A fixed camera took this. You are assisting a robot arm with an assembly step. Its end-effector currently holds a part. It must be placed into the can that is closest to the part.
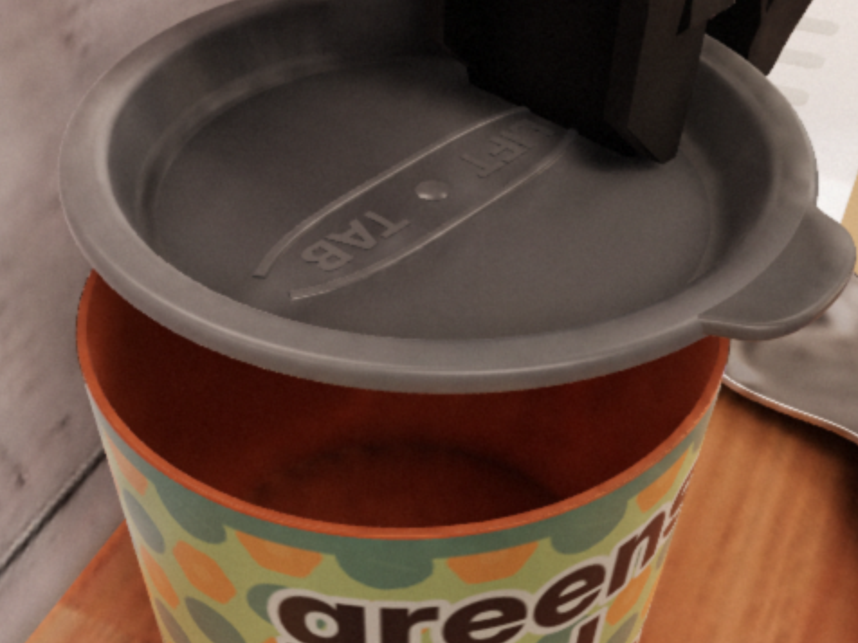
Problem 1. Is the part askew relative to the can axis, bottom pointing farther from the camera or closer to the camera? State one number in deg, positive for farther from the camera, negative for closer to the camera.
0
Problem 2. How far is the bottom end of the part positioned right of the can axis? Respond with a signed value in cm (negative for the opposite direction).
0.28
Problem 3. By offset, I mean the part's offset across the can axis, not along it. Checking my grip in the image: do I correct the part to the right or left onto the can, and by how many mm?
Left, 2.8 mm
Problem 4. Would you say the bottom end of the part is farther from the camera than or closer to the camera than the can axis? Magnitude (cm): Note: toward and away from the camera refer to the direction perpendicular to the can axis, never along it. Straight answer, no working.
farther, 0.25 cm
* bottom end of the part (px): [432, 195]
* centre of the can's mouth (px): [401, 290]
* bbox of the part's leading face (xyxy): [142, 57, 727, 390]
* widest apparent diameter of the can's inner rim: 631 px
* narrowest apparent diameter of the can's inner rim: 397 px
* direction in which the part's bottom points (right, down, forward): [0.00, 0.65, 0.76]
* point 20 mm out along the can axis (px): [402, 95]
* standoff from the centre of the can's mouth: 0.90 cm
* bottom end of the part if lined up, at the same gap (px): [401, 210]
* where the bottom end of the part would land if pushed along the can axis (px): [430, 274]
